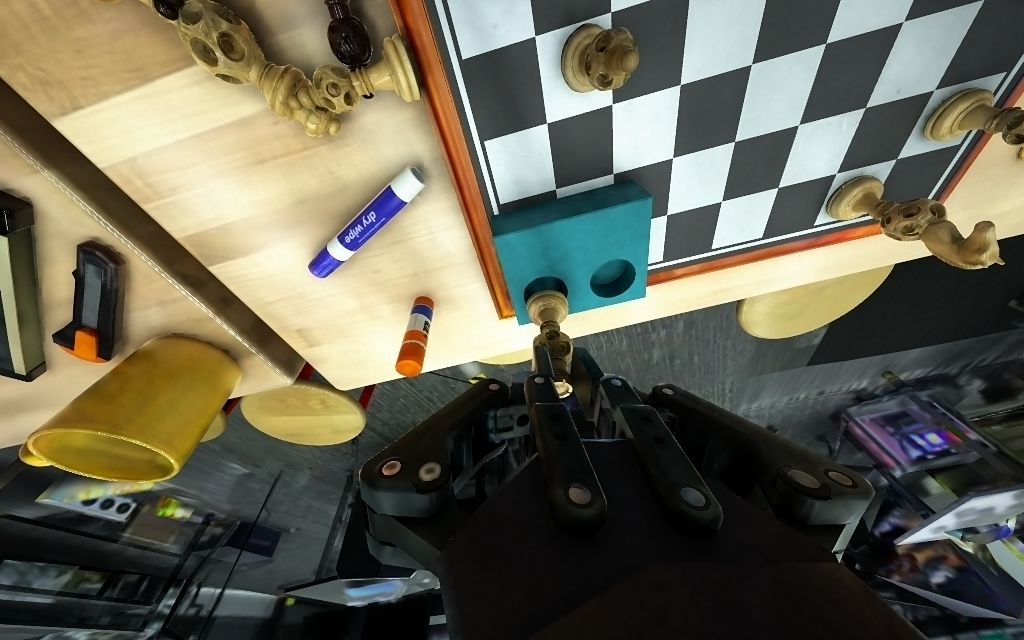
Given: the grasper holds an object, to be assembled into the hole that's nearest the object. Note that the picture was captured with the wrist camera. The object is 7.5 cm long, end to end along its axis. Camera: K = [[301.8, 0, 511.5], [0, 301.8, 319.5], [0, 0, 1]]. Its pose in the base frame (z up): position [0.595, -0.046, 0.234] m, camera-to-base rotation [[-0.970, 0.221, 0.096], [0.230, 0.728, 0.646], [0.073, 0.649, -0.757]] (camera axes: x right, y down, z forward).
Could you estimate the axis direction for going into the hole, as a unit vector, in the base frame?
[0.00, 0.00, -1.00]
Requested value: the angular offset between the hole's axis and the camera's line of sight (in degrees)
37 degrees
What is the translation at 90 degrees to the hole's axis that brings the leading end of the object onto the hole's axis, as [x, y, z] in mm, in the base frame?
[-0.7, -4.4, 0.0]
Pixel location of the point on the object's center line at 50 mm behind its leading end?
(553, 357)
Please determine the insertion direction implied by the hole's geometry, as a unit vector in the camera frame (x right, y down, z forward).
[-0.07, -0.65, 0.76]
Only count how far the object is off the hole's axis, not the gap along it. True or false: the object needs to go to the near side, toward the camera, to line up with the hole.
True
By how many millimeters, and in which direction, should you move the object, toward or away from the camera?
4.3 mm toward the camera
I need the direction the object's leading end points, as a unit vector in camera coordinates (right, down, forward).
[0.00, -0.66, 0.75]
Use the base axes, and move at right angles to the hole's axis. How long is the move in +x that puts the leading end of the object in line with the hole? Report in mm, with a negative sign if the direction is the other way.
-0.7
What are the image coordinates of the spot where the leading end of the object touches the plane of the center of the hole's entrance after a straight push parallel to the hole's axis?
(545, 299)
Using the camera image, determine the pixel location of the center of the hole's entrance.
(545, 295)
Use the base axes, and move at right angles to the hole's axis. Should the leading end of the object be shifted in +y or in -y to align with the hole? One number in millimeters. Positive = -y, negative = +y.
4.4
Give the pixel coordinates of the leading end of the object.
(546, 305)
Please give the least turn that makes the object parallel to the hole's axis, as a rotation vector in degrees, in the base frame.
[0, -4, 0]
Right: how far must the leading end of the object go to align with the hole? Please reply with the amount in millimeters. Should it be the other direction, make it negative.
0.9
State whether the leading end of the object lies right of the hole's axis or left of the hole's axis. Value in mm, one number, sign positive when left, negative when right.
0.9
